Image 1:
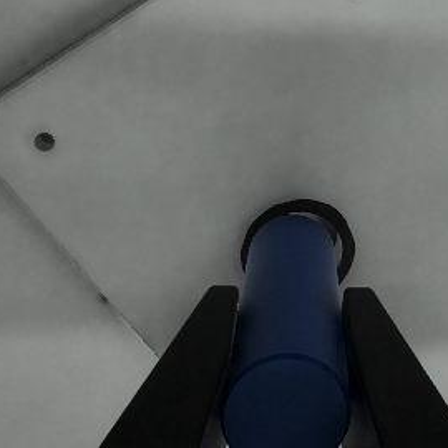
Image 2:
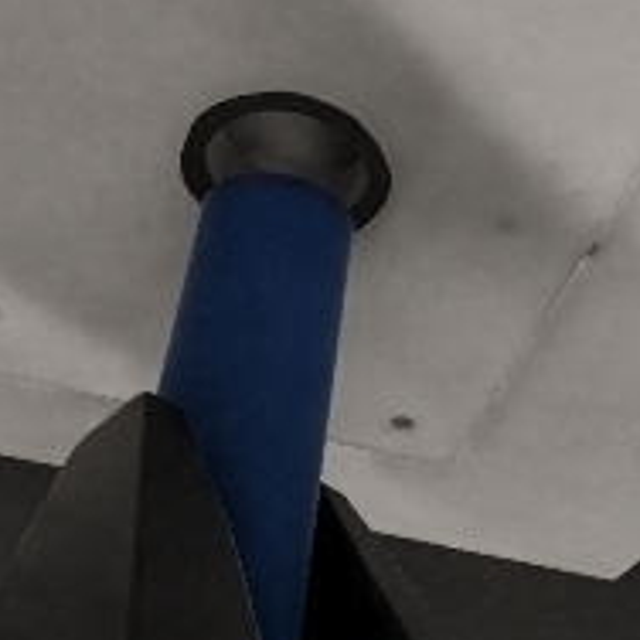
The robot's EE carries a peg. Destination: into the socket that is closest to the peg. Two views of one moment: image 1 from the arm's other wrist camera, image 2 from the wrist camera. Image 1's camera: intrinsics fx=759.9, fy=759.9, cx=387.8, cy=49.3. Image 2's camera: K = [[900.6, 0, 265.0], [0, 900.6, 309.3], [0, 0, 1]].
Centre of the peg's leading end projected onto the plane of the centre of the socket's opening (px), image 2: [283, 190]
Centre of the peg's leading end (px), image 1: [292, 254]
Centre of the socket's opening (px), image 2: [284, 174]

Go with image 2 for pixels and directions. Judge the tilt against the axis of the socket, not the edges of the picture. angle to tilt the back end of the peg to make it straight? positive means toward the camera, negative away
+6°

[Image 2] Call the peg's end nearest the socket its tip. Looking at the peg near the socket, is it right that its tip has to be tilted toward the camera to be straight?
No

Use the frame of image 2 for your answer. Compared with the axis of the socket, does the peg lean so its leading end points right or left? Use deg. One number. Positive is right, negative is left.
-1
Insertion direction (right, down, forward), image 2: [0.17, -0.79, 0.59]
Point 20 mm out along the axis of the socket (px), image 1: [306, 308]
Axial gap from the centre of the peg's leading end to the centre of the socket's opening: 4.0 mm
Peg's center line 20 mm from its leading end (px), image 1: [290, 304]

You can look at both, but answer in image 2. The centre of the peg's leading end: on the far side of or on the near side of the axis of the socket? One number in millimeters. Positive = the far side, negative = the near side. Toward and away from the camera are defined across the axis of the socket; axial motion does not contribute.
+2.3

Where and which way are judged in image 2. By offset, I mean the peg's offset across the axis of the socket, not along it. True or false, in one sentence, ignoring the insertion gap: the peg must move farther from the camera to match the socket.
False, it must not move farther from the camera.
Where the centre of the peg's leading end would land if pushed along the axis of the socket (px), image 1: [290, 245]
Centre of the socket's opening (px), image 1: [298, 253]
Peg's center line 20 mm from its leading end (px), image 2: [245, 389]
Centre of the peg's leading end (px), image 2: [277, 217]
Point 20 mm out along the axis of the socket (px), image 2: [251, 328]
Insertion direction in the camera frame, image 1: [-0.19, -0.21, 0.96]

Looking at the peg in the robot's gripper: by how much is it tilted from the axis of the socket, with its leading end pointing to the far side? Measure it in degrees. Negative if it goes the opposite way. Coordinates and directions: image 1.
+5

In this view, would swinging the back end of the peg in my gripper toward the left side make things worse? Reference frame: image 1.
Yes

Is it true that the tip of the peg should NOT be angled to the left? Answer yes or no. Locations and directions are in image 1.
no
